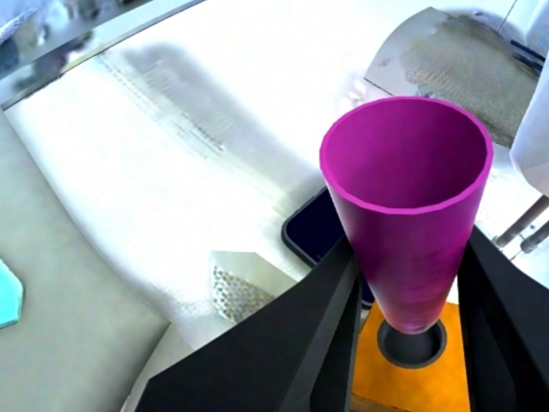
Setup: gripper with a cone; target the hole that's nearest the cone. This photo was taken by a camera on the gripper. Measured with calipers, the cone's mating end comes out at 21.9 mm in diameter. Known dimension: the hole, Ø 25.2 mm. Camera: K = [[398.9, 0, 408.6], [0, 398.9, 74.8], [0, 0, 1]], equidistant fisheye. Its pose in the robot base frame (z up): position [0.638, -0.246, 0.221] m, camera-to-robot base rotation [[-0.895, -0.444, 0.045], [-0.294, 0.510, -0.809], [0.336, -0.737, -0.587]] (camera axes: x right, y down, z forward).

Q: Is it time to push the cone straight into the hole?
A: Yes. It's lined up and straight, so guide it straight in.

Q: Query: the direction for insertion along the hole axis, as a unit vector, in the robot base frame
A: [-0.35, 0.00, -0.94]

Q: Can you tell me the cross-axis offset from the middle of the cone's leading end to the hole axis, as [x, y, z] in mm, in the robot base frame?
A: [-0.1, -0.5, 0.0]

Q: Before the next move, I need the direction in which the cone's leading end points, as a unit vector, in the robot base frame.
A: [-0.37, 0.00, -0.93]
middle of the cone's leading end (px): (412,313)
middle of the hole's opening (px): (412,337)
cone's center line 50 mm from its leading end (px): (410,240)
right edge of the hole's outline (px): (442,337)
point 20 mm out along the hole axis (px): (412,320)
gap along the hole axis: 28 mm
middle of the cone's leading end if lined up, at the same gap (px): (412,312)
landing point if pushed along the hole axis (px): (411,338)
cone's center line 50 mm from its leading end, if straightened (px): (414,241)
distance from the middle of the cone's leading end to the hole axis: 1 mm
